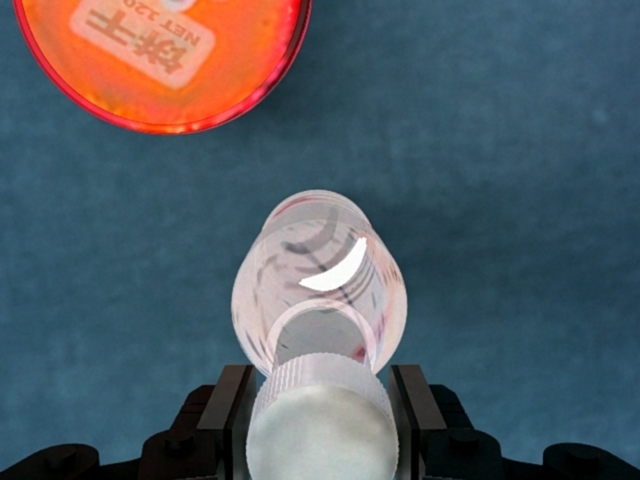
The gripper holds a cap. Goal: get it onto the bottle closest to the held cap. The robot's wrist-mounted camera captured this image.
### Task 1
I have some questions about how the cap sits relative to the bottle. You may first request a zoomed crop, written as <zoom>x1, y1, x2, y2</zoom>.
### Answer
<zoom>160, 220, 420, 480</zoom>
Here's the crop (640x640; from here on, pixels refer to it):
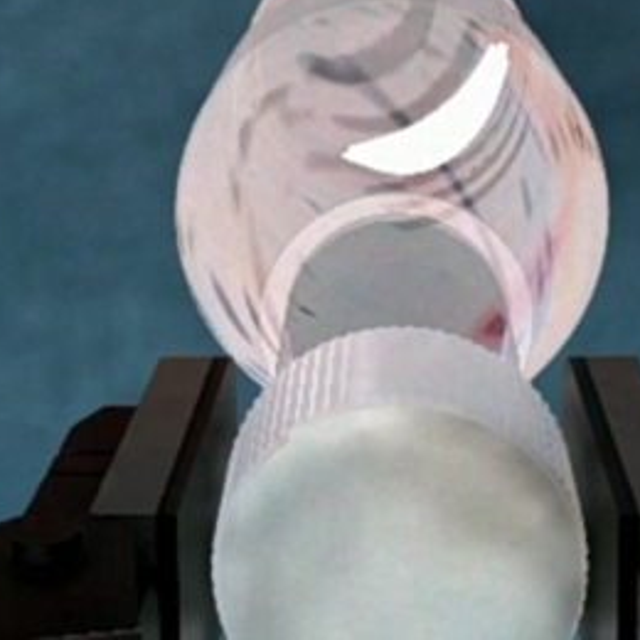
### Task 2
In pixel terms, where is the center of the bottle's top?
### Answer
[396, 329]
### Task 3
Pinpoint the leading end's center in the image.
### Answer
[399, 488]
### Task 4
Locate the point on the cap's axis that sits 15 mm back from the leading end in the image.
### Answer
[400, 564]
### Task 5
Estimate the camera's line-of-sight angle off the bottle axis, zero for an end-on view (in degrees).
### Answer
19.0 degrees
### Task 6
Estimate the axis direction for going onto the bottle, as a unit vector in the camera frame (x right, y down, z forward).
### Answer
[-0.01, -0.16, 0.99]
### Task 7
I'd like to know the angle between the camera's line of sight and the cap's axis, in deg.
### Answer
25.2 degrees
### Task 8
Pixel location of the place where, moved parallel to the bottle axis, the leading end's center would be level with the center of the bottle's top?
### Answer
[395, 363]
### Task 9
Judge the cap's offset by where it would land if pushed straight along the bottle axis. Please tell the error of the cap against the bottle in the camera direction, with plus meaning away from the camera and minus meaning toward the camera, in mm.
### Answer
+4.2 mm
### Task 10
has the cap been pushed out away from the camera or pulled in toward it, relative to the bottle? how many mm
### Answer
pushed out away from the camera, 4.2 mm
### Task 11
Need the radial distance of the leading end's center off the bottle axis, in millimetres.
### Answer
4.2 mm
